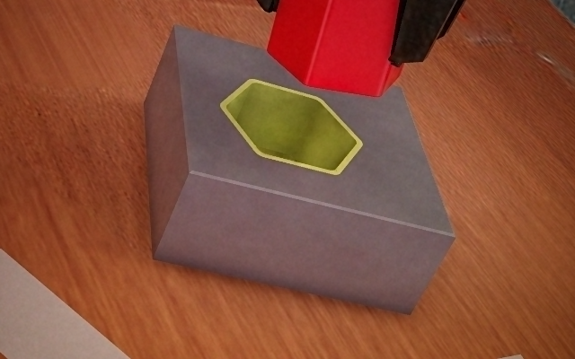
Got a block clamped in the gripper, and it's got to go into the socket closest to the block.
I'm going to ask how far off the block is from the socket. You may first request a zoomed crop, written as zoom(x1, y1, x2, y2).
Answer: zoom(170, 0, 440, 270)
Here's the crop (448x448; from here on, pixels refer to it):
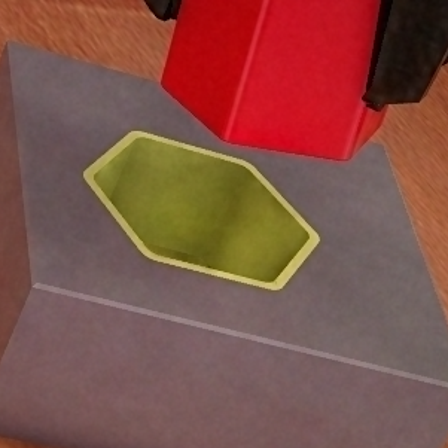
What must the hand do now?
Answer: Tilt the block's top 8.3° right and 2.2° toward the camera, pivoting on its leading end. Shift the block 3.5 mm left and 3.0 mm toward the camera. Then push it straight in.
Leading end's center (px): [269, 104]
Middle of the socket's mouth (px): [200, 207]
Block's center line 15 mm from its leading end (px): [291, 31]
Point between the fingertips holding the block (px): [291, 40]
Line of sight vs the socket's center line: 60.7°
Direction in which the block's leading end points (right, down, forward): [-0.24, 0.84, 0.49]
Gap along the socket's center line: 24.2 mm
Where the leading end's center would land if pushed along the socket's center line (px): [220, 208]
